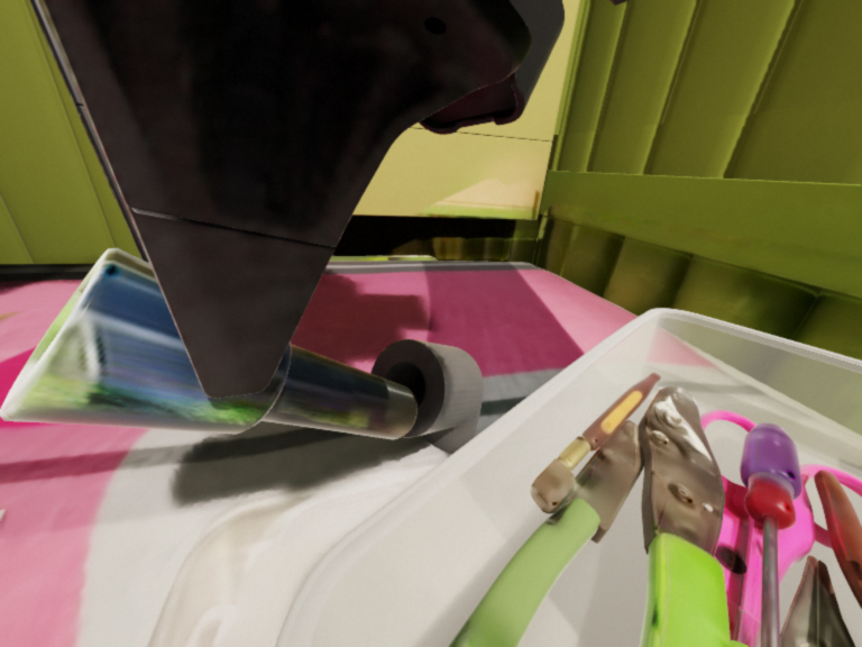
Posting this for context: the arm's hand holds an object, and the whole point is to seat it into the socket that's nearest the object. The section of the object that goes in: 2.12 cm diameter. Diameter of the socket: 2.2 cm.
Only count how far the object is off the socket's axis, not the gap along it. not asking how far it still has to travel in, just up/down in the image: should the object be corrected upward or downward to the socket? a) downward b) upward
b
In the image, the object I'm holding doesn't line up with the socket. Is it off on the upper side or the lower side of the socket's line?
lower
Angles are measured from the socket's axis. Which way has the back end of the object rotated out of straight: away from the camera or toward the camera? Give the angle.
Away from the camera, 1.9°
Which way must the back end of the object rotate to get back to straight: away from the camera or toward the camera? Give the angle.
Toward the camera, 1.9°
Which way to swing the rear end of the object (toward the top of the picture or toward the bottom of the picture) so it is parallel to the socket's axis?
Down
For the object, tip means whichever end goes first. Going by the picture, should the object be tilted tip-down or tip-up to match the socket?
tip-up
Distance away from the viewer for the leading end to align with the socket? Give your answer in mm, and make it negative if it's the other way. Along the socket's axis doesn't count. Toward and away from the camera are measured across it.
2.5
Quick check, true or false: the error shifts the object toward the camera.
True
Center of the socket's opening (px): [403, 387]
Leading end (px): [398, 412]
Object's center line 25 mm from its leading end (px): [350, 399]
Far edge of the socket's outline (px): [384, 389]
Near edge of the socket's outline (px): [425, 384]
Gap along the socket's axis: 8.2 mm
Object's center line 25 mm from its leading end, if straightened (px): [351, 418]
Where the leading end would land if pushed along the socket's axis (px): [410, 410]
